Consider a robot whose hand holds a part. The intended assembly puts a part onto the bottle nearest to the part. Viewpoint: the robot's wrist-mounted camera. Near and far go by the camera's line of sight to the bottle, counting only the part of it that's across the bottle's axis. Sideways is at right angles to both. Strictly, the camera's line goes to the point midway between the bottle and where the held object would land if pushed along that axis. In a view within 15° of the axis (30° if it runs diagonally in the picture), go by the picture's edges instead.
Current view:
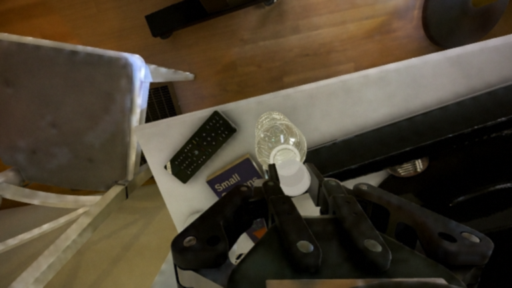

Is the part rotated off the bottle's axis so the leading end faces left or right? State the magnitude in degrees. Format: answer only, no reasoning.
left, 0.3 deg
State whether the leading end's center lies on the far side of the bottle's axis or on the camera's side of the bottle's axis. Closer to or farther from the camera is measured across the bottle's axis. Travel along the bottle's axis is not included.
far side
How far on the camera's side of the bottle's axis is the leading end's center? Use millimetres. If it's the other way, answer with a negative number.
-2.2
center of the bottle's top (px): (287, 164)
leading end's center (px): (290, 174)
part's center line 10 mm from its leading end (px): (292, 179)
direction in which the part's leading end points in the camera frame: [0.00, -0.28, 0.96]
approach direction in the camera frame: [0.00, -0.29, 0.96]
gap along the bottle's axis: 16.7 mm
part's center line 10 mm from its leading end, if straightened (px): (292, 179)
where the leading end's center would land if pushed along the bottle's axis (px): (287, 166)
